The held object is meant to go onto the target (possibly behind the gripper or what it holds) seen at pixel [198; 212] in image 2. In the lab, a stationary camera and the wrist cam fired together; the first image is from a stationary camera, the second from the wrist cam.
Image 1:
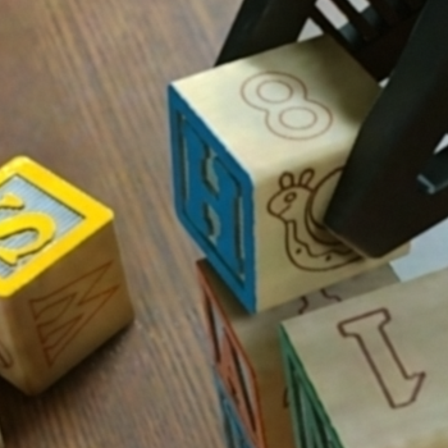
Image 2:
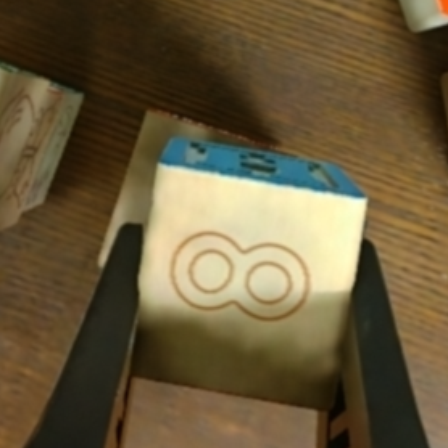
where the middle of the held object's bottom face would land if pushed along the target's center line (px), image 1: [292, 250]

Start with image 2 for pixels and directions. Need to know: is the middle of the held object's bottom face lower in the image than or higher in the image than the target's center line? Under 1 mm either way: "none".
lower
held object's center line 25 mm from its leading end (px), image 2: [244, 277]
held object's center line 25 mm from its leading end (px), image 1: [289, 122]
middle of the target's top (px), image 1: [304, 283]
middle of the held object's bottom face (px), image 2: [240, 234]
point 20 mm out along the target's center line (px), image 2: [196, 226]
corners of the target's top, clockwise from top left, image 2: [148, 107], [300, 155], [251, 321], [95, 269]

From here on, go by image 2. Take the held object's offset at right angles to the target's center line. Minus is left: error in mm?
7.5 mm

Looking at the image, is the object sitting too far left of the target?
No

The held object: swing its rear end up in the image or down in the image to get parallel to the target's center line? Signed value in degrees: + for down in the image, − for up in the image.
-6

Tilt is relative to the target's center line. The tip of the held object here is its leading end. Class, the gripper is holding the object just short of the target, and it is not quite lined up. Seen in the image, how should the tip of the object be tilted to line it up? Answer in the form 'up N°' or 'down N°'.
down 6°
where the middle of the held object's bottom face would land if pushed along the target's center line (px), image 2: [240, 231]
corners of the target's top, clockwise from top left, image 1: [192, 256], [353, 202], [421, 310], [250, 371]
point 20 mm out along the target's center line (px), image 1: [293, 197]

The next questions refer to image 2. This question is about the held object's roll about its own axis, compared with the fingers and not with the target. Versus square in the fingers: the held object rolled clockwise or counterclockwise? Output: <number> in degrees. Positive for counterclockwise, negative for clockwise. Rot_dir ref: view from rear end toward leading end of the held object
-5
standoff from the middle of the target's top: 0.0030 m

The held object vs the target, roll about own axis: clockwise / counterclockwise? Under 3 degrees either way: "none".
counterclockwise

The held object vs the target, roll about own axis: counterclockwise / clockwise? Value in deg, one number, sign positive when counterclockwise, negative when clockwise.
8
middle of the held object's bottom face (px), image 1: [290, 238]

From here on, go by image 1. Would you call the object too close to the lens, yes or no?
No

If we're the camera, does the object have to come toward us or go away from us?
toward us
